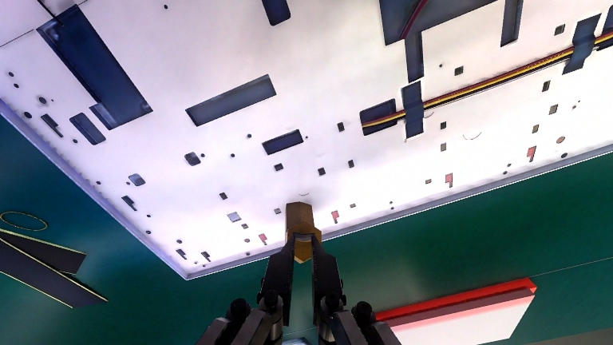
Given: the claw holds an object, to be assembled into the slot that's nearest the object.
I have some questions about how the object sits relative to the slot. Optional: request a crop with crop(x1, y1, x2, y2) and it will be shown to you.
crop(250, 200, 350, 300)
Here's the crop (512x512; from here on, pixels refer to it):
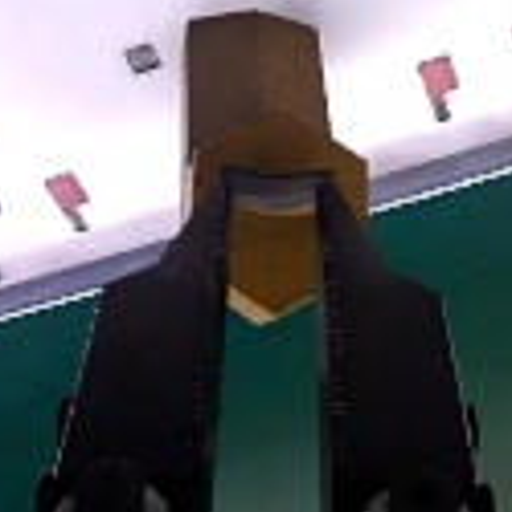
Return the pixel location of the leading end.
(273,206)
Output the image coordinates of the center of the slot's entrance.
(280,208)
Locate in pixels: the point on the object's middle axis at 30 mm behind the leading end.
(277,174)
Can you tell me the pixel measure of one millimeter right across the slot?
6.2
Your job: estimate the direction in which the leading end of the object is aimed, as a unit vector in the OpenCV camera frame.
[-0.03, 0.43, 0.90]
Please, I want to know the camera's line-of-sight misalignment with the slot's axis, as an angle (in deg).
10°
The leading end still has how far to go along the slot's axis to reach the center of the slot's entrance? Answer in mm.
Can't tell exactly when looking along the axis: about 1 to 20 mm. A look from the side would help.
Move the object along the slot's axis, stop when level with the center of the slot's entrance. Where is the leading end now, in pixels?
(271,209)
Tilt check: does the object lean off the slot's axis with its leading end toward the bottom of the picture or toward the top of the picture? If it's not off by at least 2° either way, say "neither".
neither
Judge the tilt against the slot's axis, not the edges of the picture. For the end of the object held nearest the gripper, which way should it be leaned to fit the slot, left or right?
right
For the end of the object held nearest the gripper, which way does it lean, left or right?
left
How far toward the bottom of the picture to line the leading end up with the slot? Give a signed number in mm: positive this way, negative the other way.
-0.2
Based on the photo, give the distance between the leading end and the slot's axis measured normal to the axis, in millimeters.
1.5 mm
